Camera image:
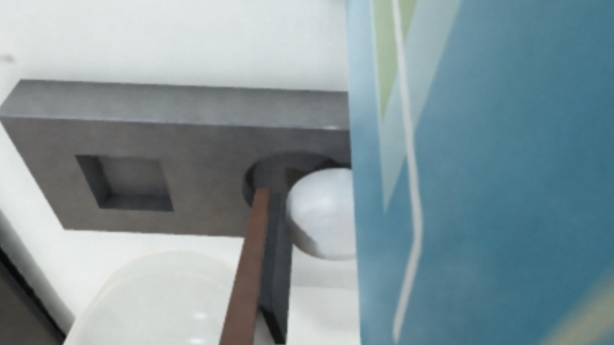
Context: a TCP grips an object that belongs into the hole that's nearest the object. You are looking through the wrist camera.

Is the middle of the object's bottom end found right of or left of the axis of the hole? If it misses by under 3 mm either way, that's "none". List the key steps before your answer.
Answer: Leading end at [337, 203], hole at [298, 192]
Gap along the axis ≈ 5.0 mm
Pushed straight in, it lands at [337, 191]
Its miss has a component of 38.8 px right
Scale that way ≈ 3.11 px/mm
Offset = 38.8 / 3.11 = 12.5 mm
Final answer: right
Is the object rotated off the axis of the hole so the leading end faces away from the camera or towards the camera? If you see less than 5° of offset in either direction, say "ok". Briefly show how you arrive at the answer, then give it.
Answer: If it were straight, the object would be seen about 50° from end-on
It's seen about 50° from end-on
Its tail end leans 50 - 50 = 0°
Final answer: ok
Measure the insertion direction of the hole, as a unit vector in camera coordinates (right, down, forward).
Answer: [0.04, -0.74, 0.67]
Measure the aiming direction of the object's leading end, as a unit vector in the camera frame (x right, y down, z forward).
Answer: [0.05, -0.74, 0.67]
